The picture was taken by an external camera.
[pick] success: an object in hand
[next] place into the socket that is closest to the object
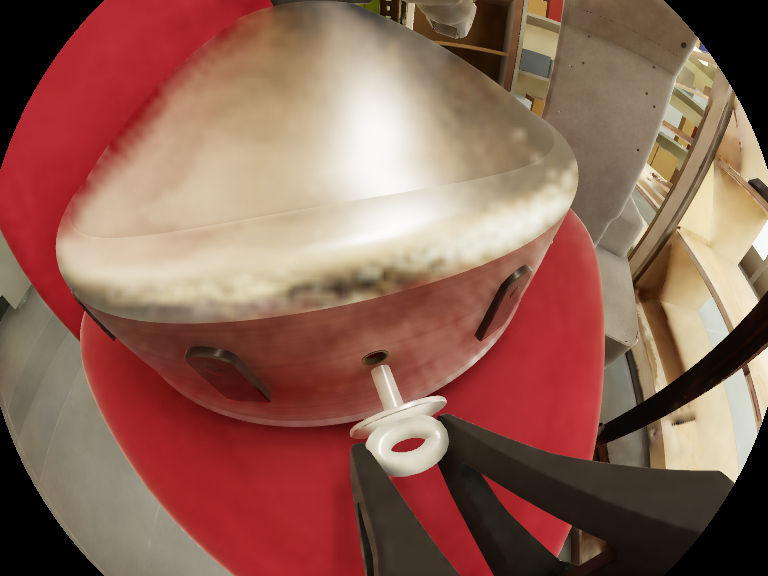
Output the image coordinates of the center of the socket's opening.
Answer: [375, 358]

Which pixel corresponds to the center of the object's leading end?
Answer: [379, 369]

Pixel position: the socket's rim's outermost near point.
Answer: [373, 354]

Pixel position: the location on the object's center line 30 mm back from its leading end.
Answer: [417, 467]

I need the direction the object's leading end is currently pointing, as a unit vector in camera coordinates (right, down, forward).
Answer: [-0.33, -0.73, 0.60]

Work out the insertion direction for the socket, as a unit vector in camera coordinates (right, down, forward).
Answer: [-0.31, -0.73, 0.61]

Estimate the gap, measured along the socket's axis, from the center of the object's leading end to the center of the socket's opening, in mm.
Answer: 1.5 mm

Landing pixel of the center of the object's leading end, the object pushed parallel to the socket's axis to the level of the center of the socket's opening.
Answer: [378, 365]

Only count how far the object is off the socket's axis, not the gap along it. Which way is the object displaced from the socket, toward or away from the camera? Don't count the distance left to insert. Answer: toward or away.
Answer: away
